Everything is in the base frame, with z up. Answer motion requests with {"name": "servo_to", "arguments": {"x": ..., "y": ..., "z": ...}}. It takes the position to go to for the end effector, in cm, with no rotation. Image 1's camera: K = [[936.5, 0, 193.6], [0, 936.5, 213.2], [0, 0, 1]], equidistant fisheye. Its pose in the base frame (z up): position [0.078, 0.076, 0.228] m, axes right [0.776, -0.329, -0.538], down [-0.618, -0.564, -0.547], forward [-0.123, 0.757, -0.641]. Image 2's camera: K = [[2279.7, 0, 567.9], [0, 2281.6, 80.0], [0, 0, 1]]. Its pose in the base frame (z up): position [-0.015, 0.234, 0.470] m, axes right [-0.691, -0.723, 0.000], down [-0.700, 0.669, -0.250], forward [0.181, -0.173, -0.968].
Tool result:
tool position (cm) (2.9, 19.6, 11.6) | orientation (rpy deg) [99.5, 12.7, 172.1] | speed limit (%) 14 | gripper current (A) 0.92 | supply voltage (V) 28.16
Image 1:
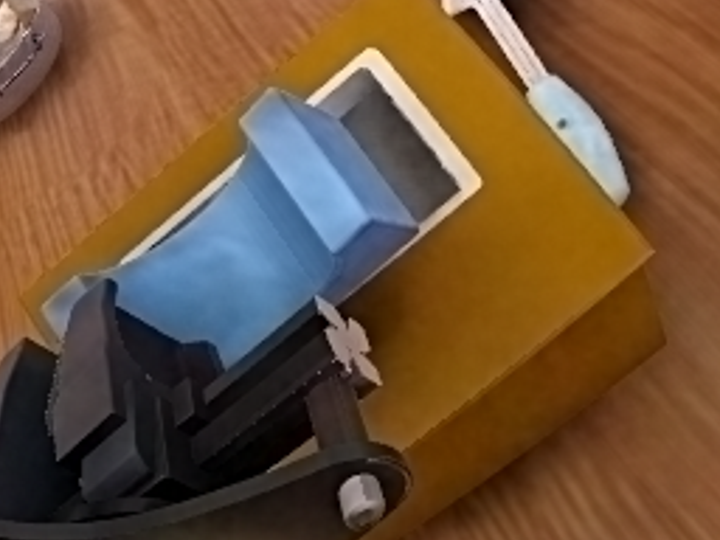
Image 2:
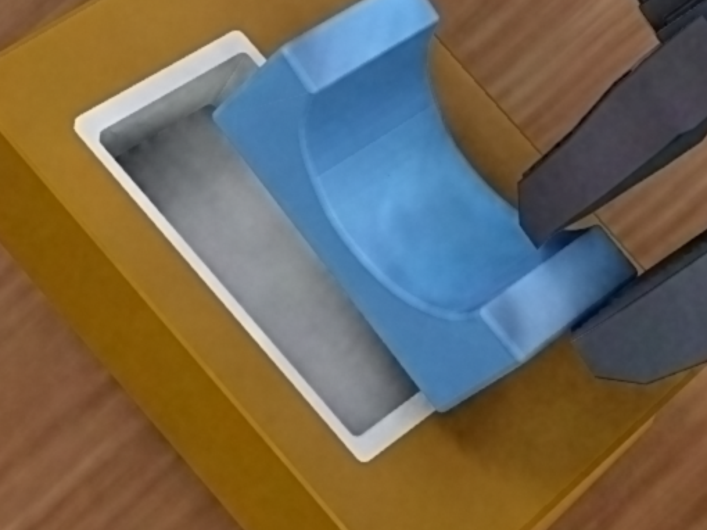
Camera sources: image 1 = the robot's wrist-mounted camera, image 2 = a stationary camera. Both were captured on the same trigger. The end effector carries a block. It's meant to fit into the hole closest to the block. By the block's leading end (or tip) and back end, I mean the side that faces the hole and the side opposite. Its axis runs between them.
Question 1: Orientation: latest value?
[99.5, 12.7, 172.1]
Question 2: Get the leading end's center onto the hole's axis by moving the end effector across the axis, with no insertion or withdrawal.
{"name": "servo_to", "arguments": {"x": 3.8, "y": 20.1, "z": 12.0}}
